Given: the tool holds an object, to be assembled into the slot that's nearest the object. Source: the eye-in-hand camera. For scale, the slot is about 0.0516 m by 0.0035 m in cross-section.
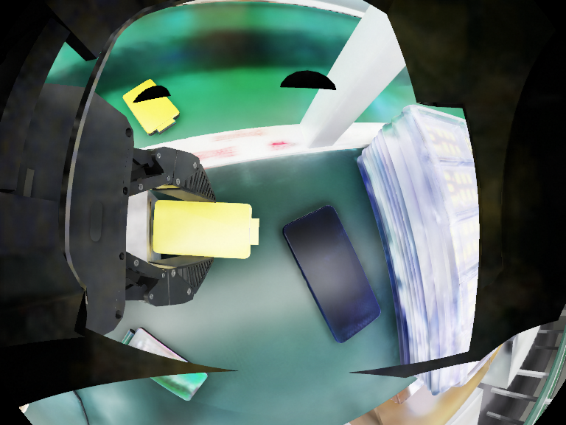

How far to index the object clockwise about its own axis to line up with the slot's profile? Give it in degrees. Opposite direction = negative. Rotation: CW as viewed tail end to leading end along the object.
9
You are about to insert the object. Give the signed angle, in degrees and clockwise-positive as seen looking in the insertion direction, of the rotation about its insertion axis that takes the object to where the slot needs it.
+9°
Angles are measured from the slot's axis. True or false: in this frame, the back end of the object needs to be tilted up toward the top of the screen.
True
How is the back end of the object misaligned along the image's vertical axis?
Tilted down
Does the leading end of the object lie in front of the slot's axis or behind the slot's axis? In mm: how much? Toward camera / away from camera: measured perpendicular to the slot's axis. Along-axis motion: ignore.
Can't tell exactly from this view: probably between 12.0 mm in front and 1.0 mm behind. A closer look or another angle would help.
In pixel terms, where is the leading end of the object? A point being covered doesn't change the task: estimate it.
(153, 226)
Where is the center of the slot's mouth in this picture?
(149, 226)
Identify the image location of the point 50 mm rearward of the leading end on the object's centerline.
(202, 229)
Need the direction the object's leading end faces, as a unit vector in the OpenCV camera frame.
[-0.99, -0.05, -0.15]
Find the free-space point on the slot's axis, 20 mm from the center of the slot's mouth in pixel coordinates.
(168, 225)
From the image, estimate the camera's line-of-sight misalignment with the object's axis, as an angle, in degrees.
66 degrees
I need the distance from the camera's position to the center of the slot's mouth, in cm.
23.4 cm
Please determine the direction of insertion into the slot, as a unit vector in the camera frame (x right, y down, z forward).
[-0.97, 0.05, -0.25]
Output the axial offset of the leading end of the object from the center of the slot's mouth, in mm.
5.0 mm
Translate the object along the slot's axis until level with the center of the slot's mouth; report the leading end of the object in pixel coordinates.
(148, 226)
